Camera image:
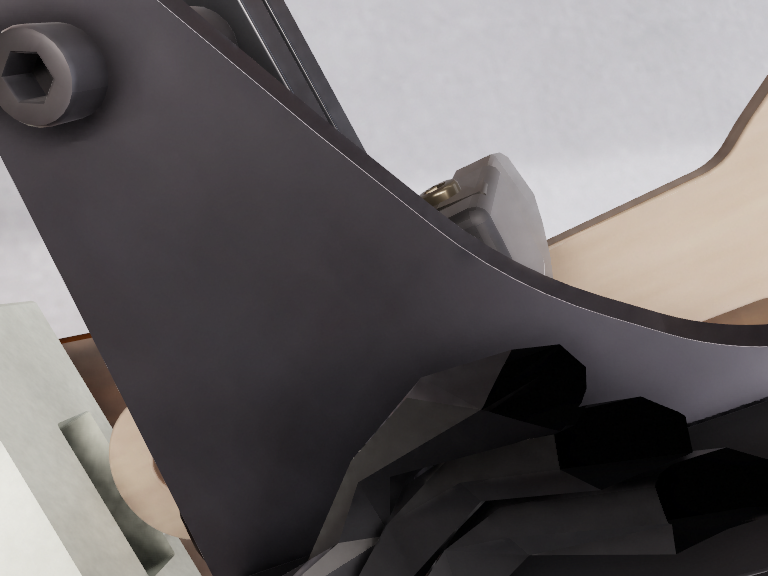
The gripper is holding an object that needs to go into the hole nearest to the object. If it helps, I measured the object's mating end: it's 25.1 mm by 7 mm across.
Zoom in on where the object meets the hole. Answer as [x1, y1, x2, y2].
[0, 276, 300, 576]
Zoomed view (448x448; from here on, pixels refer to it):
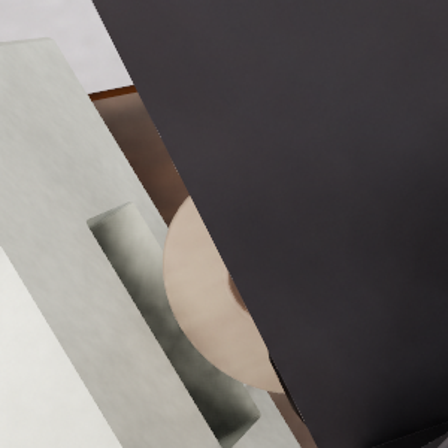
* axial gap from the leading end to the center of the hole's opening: 1.4 mm
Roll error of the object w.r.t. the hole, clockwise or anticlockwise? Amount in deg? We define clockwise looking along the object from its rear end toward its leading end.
5 degrees anticlockwise
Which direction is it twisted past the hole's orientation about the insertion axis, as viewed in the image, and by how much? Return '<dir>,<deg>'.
counterclockwise,5
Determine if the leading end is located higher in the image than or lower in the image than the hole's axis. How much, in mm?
0.3 mm higher
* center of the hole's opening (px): [176, 321]
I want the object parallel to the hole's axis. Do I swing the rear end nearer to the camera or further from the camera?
further
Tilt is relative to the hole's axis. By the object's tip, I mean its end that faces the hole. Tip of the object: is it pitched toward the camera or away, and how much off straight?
Away, 9°
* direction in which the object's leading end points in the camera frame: [-0.88, 0.40, 0.27]
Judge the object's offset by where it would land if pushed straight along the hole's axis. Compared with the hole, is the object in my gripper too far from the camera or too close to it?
It's too far from the camera.
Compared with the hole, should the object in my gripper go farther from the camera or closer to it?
It should go closer to the camera.
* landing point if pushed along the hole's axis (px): [182, 315]
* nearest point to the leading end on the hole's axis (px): [187, 315]
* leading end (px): [193, 309]
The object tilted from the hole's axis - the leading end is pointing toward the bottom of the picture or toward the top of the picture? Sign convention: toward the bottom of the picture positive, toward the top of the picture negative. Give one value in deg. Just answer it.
-7
